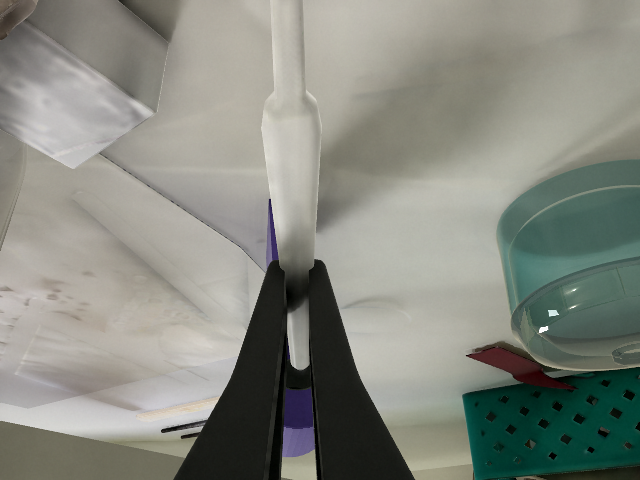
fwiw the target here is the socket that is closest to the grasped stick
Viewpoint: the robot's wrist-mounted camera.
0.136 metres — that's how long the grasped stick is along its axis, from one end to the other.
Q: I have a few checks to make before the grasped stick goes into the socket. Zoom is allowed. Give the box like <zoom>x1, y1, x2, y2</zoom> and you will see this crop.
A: <zoom>230, 290, 360, 420</zoom>
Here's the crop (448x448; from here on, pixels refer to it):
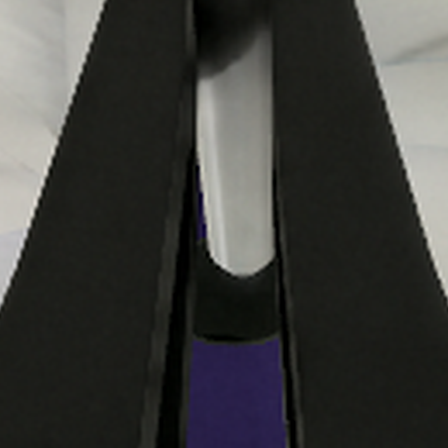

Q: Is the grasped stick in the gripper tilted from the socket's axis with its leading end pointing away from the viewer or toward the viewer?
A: Toward

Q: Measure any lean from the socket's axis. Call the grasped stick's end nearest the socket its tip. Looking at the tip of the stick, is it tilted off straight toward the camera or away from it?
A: Toward

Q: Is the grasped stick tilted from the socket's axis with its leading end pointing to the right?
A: Yes

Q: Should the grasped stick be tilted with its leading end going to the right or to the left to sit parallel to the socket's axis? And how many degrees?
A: Left, 7°

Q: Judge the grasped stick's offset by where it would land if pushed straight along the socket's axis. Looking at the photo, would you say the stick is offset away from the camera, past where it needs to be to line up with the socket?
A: No

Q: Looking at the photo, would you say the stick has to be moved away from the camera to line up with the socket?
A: Yes

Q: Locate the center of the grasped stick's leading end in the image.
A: (243, 263)

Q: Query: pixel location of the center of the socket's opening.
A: (234, 290)

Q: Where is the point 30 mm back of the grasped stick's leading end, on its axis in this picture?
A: (236, 79)

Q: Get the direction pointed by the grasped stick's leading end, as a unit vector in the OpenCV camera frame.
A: [-0.01, 0.62, 0.79]

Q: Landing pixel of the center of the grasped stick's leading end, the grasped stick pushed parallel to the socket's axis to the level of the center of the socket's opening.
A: (233, 309)
